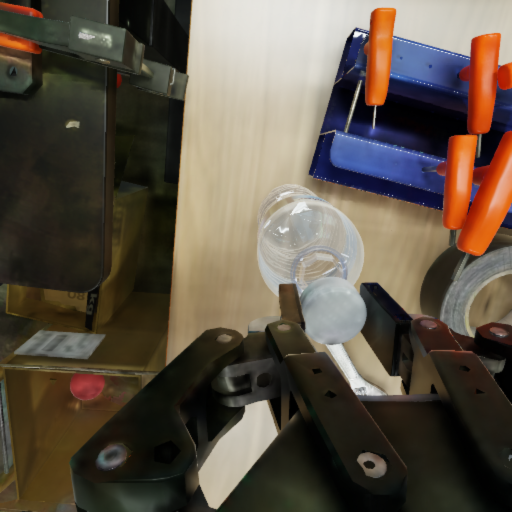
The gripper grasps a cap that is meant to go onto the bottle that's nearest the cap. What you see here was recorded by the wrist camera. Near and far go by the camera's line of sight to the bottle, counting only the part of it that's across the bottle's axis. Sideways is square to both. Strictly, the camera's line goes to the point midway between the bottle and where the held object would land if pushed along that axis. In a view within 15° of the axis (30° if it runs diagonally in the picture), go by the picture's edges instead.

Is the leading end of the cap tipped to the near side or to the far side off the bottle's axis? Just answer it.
Near side

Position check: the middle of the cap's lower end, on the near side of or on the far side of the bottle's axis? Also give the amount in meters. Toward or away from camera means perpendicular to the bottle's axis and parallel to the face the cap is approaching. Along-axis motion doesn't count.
0.0017 m to the far side

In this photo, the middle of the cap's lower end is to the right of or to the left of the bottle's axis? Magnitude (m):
0.0020 m left

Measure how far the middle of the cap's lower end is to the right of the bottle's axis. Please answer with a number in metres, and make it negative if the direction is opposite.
-0.0020

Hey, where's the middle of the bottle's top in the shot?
x=321, y=277

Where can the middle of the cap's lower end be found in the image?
x=328, y=305

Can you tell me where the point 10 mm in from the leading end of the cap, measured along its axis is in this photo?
x=333, y=318

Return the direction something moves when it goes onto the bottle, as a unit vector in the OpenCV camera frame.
[0.02, -0.27, 0.96]

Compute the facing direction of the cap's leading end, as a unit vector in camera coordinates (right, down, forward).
[-0.03, -0.40, 0.92]

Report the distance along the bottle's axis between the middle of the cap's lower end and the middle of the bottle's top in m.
0.0288 m

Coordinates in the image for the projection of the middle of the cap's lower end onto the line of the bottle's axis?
x=331, y=300

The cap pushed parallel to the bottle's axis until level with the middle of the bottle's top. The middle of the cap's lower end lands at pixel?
x=319, y=282
